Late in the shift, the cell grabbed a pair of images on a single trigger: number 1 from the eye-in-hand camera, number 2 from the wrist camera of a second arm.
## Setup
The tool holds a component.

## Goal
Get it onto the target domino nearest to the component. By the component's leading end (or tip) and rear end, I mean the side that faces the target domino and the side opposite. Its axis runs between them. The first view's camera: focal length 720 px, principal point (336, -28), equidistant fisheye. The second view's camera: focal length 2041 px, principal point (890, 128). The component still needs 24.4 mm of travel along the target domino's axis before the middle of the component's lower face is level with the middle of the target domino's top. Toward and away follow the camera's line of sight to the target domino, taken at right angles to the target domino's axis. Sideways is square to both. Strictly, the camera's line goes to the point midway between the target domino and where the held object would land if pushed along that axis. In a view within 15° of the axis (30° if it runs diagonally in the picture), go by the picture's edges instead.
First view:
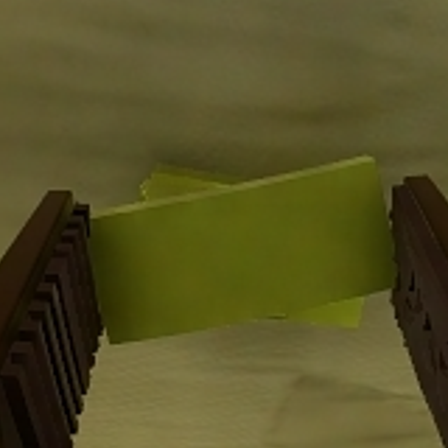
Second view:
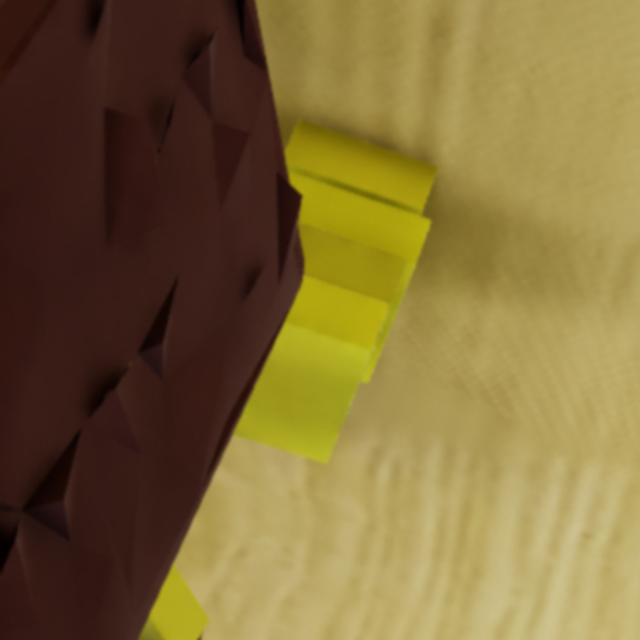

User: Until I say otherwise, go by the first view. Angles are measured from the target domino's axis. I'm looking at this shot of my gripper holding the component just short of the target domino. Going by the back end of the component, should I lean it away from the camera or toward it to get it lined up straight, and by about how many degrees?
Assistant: Away from the camera, 9°

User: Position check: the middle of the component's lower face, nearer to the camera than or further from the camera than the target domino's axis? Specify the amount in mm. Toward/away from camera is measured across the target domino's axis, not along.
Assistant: 15.4 mm nearer

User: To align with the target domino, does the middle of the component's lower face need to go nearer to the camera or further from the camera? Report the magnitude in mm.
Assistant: 15.4 mm further

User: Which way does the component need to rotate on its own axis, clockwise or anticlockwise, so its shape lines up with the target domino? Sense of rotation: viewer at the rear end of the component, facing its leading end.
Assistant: clockwise

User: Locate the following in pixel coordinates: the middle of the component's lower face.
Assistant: (240, 247)

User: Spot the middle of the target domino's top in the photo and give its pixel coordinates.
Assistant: (252, 272)

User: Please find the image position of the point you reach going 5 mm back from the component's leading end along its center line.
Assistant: (240, 254)

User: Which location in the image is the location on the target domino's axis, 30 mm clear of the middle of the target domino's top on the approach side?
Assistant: (252, 349)

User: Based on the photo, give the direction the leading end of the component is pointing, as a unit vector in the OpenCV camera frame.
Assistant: [-0.11, 0.15, 0.98]

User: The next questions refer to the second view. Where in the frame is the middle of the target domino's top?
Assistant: (277, 389)

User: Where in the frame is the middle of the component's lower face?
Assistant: (100, 527)

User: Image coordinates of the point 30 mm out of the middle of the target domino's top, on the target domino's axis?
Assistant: (199, 592)

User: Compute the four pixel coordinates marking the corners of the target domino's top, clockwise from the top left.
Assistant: (219, 300), (373, 350), (328, 465), (192, 423)

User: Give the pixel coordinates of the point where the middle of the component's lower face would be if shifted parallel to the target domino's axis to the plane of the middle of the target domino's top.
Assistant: (168, 365)

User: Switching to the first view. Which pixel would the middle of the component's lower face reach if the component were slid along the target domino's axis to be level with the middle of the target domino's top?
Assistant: (243, 198)

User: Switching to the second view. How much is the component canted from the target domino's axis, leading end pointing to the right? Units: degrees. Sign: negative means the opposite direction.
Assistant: 9

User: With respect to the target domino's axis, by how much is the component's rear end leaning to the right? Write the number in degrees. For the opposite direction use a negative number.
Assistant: -9
